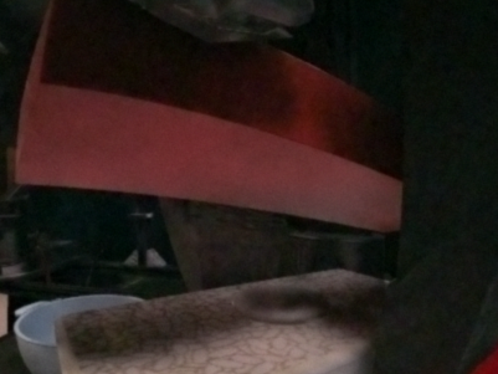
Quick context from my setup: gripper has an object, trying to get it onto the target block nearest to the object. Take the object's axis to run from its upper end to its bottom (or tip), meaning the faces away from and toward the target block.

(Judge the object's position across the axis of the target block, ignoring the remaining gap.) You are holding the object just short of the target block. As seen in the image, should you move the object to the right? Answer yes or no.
No

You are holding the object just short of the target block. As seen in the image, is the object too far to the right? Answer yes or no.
Yes

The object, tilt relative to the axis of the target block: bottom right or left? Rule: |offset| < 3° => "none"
Right

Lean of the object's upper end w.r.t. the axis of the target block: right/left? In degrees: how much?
Left, 4°

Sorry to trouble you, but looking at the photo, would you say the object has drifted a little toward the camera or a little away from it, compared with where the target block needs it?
toward

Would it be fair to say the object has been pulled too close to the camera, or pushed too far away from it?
pulled

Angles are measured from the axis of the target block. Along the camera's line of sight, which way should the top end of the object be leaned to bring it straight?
Toward the camera

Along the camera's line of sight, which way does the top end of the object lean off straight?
Away from the camera
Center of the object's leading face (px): (305, 191)
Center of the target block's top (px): (282, 294)
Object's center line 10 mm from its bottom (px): (301, 128)
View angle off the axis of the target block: 74°
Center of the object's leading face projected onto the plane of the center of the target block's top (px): (299, 304)
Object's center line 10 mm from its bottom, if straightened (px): (307, 122)
